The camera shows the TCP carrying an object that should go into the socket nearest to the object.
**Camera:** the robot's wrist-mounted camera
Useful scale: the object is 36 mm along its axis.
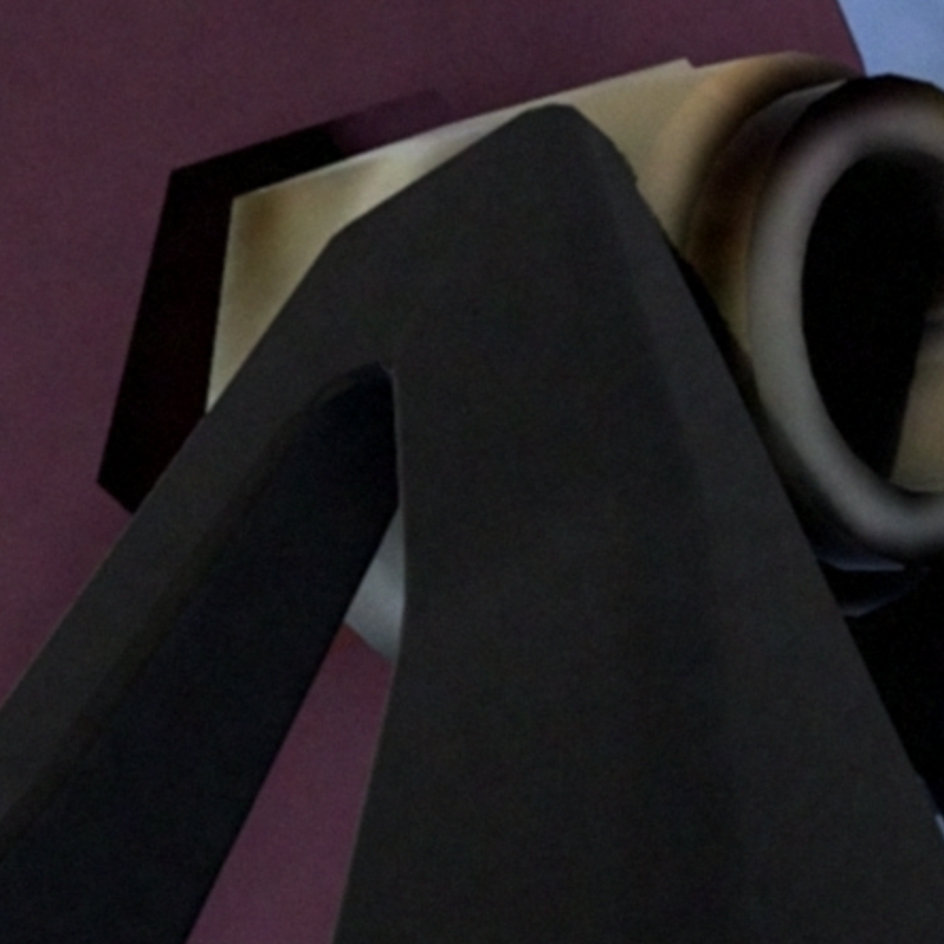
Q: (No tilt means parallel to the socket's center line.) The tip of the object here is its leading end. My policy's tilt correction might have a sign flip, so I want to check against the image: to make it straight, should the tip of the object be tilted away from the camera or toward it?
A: The tip should be tilted away from the camera.
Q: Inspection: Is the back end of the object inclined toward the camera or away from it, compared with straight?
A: The back end is inclined 5° away from the camera.
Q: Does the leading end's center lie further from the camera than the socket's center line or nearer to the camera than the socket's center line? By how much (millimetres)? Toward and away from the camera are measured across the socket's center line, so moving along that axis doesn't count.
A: Nearer, 0.2 mm
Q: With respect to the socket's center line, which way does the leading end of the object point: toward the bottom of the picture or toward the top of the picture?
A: Down
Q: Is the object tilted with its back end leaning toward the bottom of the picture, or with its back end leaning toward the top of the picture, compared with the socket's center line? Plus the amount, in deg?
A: Up, 12°
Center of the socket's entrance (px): (368, 375)
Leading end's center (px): (418, 386)
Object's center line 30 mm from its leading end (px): (823, 331)
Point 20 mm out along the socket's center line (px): (563, 416)
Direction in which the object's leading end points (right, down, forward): [-0.66, 0.12, 0.74]
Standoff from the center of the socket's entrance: 6.0 mm
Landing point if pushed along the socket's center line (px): (365, 375)
